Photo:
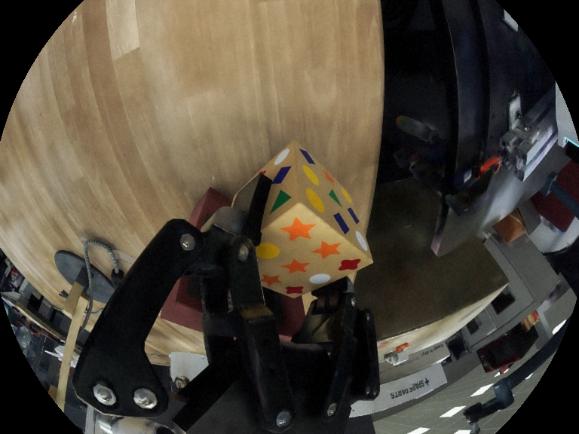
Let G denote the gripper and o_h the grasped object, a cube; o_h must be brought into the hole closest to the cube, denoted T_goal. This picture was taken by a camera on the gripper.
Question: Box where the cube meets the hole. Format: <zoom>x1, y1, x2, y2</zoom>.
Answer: <zoom>160, 140, 380, 360</zoom>
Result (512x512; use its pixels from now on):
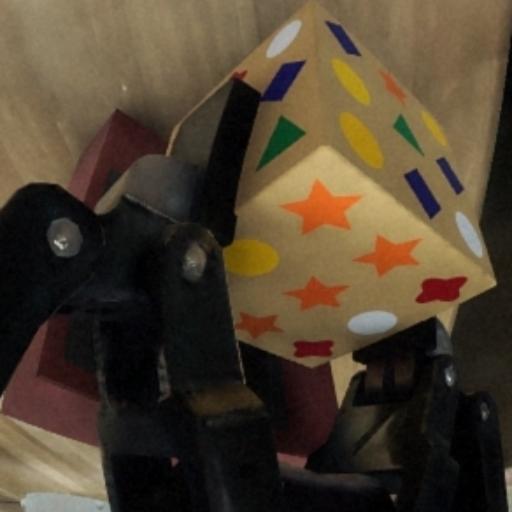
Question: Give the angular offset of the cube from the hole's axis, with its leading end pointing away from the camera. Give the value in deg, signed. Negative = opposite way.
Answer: 7
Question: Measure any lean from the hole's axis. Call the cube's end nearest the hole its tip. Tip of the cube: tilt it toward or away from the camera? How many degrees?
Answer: Toward, 7°
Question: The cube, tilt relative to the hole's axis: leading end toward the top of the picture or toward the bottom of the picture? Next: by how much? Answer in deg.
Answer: up, 4°
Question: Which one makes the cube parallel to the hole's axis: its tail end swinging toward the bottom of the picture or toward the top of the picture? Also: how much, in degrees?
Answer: up, 4°
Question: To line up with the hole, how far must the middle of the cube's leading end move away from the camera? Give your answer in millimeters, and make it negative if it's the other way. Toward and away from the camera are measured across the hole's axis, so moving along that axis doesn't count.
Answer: -4.1
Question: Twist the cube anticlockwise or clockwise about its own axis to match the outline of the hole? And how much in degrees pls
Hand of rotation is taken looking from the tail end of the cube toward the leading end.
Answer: anticlockwise, 1°
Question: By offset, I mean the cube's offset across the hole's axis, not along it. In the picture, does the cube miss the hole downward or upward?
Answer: It misses upward in the picture.
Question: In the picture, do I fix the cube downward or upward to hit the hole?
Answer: Fix it downward in the picture.
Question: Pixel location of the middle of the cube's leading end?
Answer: (238, 247)
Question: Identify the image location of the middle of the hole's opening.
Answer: (192, 298)
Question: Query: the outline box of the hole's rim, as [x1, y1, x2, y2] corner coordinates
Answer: [89, 186, 272, 412]
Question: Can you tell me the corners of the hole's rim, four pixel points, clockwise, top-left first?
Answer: (123, 186), (259, 265), (272, 412), (89, 347)
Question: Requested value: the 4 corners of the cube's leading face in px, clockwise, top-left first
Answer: (172, 127), (307, 218), (311, 372), (128, 292)
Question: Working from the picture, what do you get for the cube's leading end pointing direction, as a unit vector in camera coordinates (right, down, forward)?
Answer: [-0.71, 0.51, 0.48]
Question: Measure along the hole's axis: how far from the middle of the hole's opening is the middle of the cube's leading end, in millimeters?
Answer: 21.1 mm
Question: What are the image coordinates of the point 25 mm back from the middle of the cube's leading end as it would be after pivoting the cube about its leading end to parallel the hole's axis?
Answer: (302, 194)
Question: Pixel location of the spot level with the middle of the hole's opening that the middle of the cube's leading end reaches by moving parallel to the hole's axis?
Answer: (192, 284)
